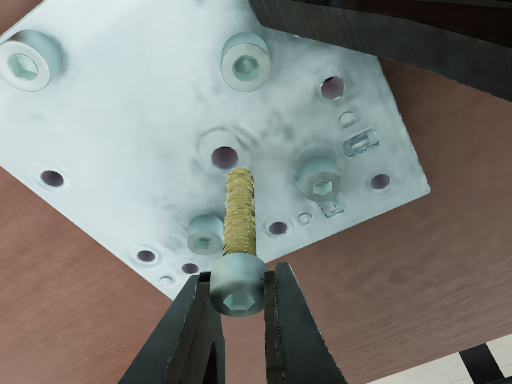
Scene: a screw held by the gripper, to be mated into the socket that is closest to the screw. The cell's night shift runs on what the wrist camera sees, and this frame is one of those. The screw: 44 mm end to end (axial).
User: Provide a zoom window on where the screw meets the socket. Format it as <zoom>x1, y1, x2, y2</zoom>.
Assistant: <zoom>140, 130, 280, 270</zoom>
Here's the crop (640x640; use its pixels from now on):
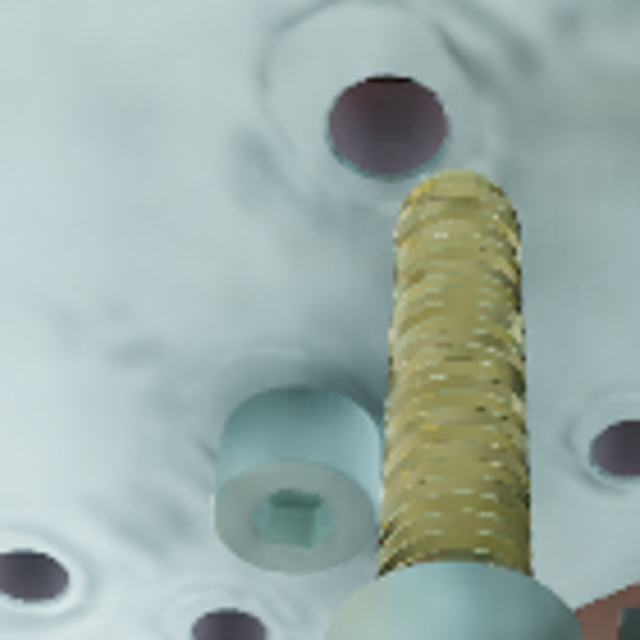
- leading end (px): [460, 204]
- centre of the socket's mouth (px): [388, 128]
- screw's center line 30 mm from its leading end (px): [458, 556]
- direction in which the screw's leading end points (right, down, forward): [-0.03, -0.63, 0.78]
